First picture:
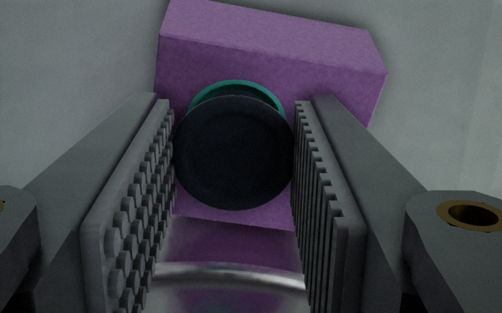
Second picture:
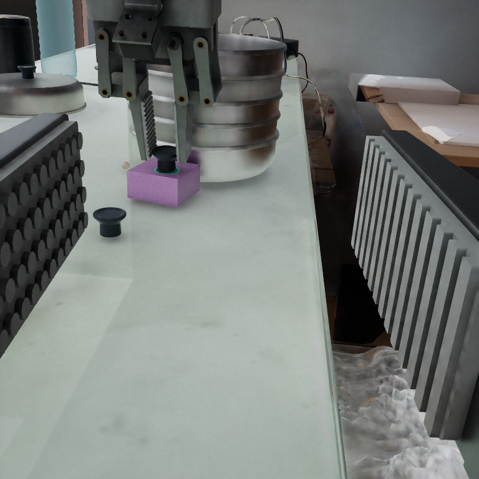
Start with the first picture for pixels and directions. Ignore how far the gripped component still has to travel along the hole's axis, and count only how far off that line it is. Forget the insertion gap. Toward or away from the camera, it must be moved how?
Away from the camera
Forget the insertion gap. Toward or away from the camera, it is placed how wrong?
Too much toward the camera
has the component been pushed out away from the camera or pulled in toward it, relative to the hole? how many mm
pulled in toward the camera, 1.6 mm
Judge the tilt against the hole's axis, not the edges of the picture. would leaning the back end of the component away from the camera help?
yes
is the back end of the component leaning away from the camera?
no
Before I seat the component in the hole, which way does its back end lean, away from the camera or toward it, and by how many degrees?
Toward the camera, by 7.7 degrees.
